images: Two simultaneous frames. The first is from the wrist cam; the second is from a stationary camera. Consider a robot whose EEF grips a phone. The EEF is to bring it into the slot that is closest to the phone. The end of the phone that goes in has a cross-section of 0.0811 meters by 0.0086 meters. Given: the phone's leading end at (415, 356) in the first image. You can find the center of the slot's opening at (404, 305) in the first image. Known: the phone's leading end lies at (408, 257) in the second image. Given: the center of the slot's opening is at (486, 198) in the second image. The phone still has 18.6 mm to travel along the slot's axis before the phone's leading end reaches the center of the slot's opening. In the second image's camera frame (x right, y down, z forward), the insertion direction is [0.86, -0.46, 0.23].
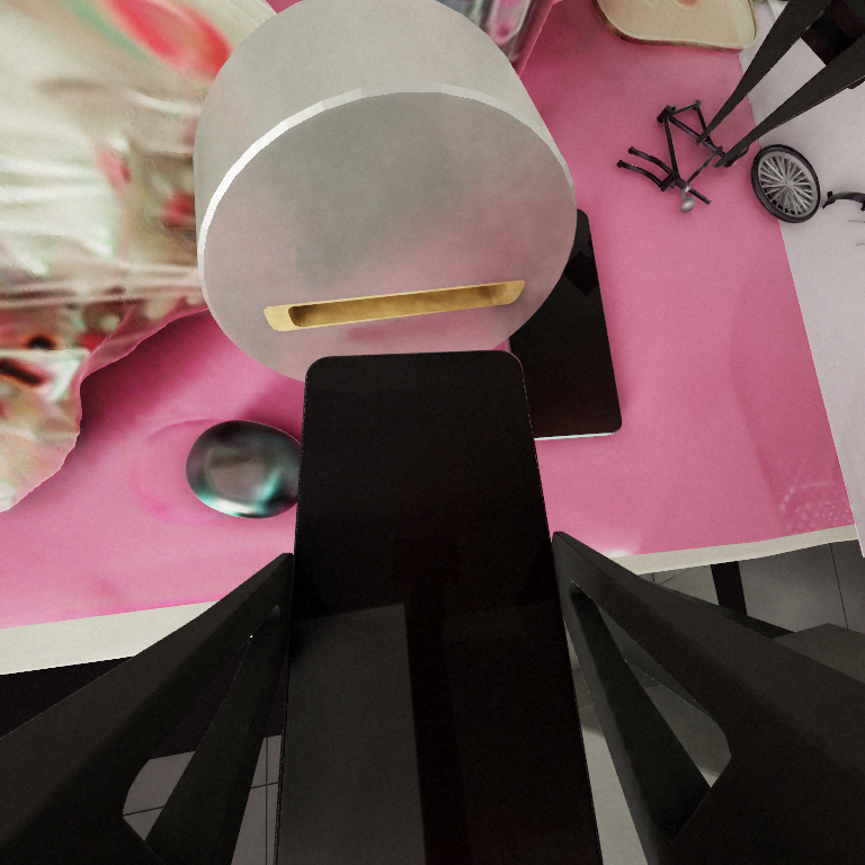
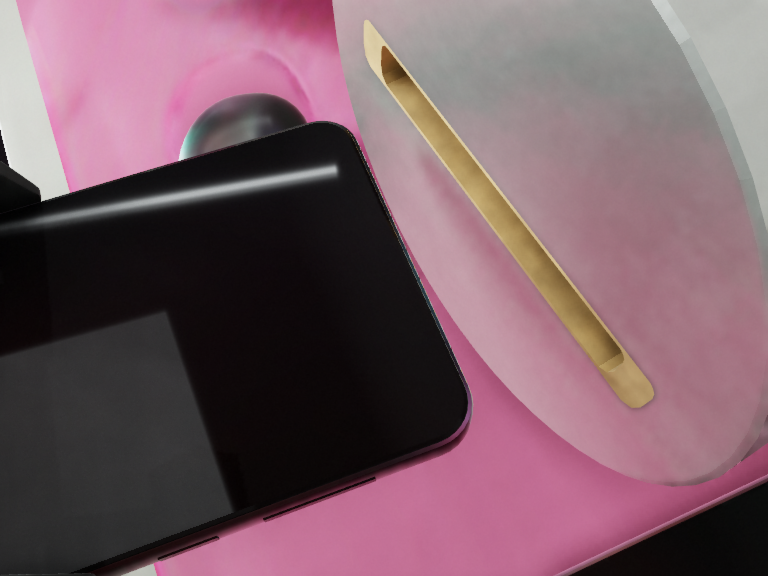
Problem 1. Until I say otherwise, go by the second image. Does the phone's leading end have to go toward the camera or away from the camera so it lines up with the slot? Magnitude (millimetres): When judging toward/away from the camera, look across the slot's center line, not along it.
Toward, 6 mm
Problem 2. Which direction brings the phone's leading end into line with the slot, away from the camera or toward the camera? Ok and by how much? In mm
Toward, 6 mm
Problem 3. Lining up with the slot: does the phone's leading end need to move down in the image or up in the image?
Up
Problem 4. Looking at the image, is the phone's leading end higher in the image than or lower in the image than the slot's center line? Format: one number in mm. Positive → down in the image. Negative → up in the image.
+3
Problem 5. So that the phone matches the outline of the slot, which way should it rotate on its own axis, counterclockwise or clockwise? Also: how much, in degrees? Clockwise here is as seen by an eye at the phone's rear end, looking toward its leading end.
Clockwise, 7°
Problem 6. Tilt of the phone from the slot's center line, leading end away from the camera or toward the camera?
Toward
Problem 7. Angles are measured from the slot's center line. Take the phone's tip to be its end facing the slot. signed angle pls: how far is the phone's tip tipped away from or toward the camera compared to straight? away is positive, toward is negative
-6°
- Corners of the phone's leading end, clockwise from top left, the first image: (317, 354), (510, 347), (505, 358), (323, 364)
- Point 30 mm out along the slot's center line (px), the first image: (423, 372)
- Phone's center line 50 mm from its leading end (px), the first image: (421, 484)
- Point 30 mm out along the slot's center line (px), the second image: (358, 264)
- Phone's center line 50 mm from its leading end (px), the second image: (169, 334)
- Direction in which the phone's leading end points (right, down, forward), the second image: [0.94, -0.31, 0.13]
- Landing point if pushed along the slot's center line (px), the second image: (482, 217)
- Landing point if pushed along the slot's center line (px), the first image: (404, 317)
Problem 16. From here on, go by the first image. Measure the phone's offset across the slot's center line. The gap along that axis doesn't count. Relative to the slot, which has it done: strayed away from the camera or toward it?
away
